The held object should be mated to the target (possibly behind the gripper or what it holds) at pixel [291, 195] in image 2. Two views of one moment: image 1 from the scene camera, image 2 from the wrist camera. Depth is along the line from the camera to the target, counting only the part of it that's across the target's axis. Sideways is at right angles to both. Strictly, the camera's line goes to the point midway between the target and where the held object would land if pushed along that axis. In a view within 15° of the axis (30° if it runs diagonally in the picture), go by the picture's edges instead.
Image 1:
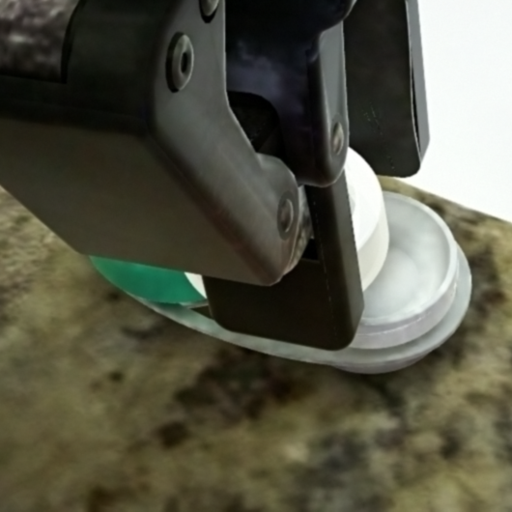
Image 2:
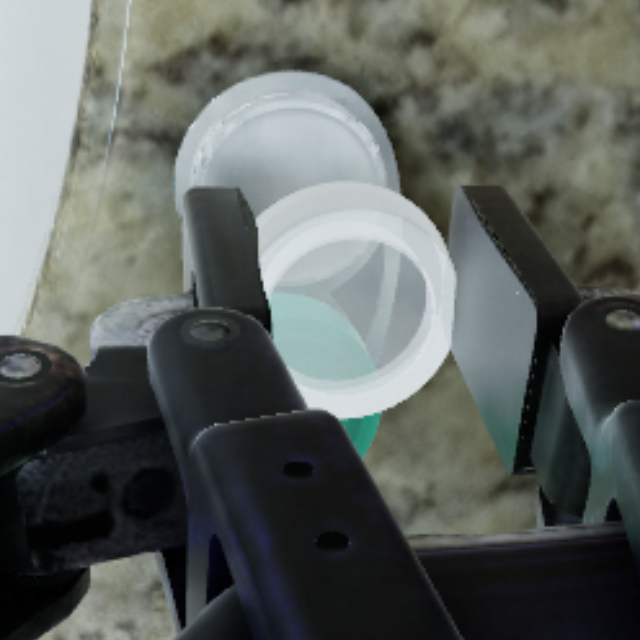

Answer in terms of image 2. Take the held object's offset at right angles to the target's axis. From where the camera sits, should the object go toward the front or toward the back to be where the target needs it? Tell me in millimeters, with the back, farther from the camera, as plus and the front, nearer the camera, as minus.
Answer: -13 mm
